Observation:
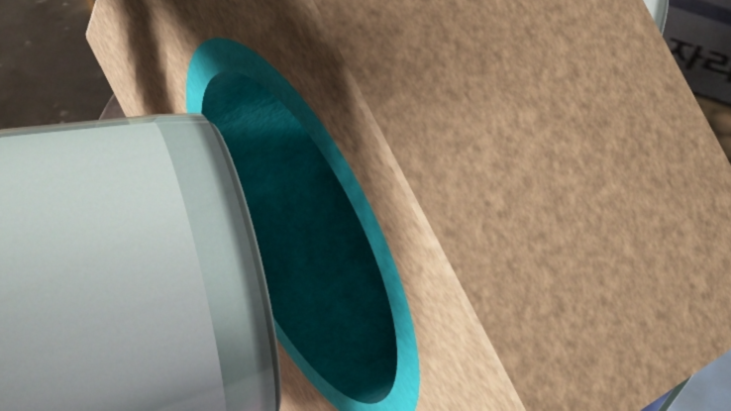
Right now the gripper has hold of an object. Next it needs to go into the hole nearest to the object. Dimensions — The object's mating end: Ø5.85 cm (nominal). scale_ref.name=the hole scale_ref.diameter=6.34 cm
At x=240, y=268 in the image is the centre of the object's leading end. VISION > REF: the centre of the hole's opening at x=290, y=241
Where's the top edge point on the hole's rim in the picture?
x=210, y=79

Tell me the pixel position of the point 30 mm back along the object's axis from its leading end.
x=54, y=311

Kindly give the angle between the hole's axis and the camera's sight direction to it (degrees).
71°

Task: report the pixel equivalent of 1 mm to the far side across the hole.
1.9

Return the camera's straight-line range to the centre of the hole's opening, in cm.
19.0 cm

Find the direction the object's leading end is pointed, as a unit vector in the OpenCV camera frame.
[0.94, -0.21, 0.27]

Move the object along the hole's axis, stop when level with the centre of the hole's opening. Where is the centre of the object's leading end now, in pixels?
x=302, y=237

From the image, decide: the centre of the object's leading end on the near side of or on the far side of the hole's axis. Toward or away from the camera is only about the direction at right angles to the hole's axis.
near side

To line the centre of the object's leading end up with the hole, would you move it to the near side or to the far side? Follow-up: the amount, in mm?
far side, 6 mm

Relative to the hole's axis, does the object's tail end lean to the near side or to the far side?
far side

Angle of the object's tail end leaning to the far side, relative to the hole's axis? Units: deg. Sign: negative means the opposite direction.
+9

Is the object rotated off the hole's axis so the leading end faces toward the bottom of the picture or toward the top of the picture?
down
